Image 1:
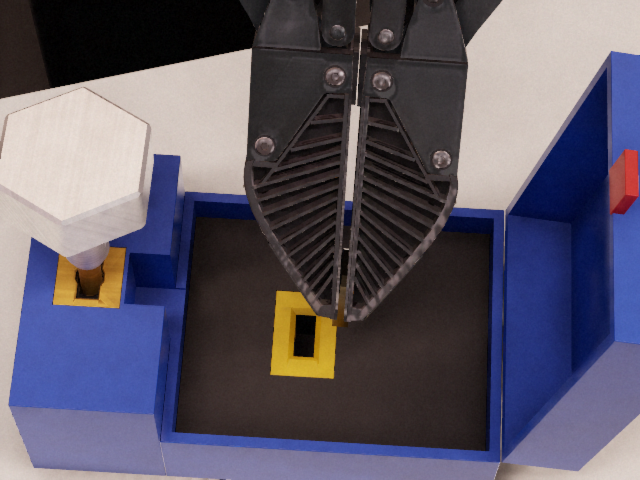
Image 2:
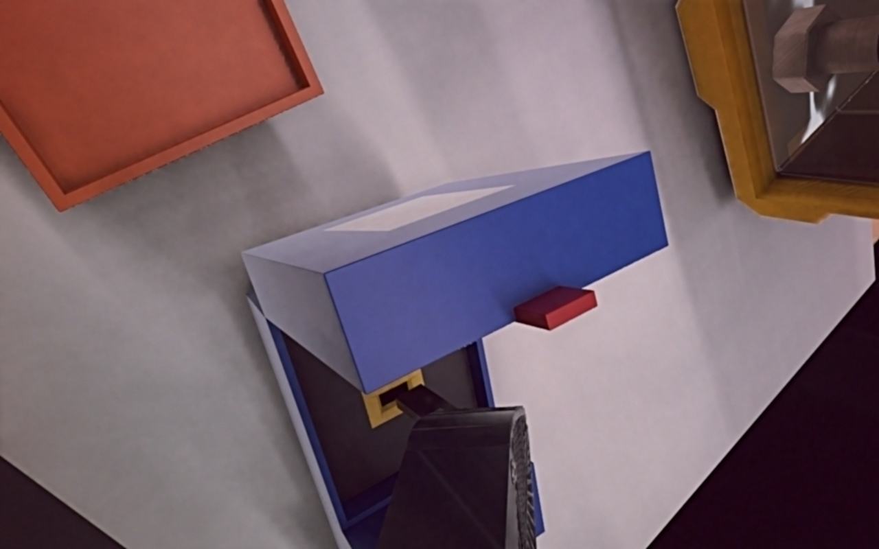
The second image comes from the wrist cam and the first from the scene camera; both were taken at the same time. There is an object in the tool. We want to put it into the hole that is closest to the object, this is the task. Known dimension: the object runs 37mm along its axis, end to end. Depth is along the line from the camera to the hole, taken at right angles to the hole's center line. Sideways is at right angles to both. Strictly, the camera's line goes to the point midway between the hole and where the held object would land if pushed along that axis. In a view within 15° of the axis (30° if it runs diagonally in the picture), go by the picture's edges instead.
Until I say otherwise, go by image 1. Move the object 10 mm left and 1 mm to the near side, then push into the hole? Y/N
No. Tilt the object's rear end 5° to the far side, pivoting on its leading end. Then make that move, and guide it straight in.
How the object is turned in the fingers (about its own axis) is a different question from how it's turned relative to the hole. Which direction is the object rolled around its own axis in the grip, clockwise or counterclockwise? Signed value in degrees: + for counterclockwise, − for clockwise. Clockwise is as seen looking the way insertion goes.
-1
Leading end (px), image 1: (341, 307)
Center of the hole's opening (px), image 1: (304, 333)
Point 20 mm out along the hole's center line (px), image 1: (305, 306)
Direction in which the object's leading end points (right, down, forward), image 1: [-0.02, 0.34, 0.94]
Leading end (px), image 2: (409, 395)
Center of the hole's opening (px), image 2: (396, 395)
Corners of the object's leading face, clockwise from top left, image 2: (394, 397), (420, 383), (423, 393), (397, 408)
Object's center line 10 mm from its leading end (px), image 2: (424, 406)
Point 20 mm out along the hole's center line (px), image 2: (420, 418)
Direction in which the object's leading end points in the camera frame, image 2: [-0.58, -0.19, 0.79]
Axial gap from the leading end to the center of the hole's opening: 18 mm
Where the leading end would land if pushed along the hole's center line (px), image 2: (387, 376)
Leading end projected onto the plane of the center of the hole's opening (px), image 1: (339, 332)
